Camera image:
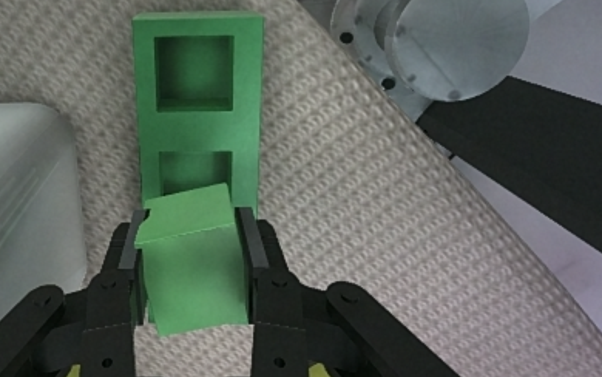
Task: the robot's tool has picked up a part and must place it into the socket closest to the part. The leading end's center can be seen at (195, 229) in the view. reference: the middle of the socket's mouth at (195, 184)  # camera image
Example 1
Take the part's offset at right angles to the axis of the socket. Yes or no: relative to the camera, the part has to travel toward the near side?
Yes
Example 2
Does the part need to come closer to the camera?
Yes.
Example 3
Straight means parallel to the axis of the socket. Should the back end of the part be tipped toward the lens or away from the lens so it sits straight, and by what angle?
Away from the lens, 8°
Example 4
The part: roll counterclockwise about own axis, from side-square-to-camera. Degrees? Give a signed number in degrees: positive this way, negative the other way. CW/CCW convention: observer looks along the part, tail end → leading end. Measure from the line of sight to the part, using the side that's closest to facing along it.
12
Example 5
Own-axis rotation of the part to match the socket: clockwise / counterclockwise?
clockwise
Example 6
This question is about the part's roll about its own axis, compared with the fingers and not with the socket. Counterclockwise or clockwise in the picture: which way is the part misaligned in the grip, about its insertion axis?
counterclockwise
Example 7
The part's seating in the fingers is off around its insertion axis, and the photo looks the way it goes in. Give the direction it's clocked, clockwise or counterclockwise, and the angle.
counterclockwise, 11°
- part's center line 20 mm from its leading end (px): (195, 255)
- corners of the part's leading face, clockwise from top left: (145, 199), (226, 181), (244, 258), (165, 274)
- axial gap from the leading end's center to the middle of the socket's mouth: 34.0 mm
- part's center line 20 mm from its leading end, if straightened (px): (196, 261)
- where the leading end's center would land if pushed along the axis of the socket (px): (194, 187)
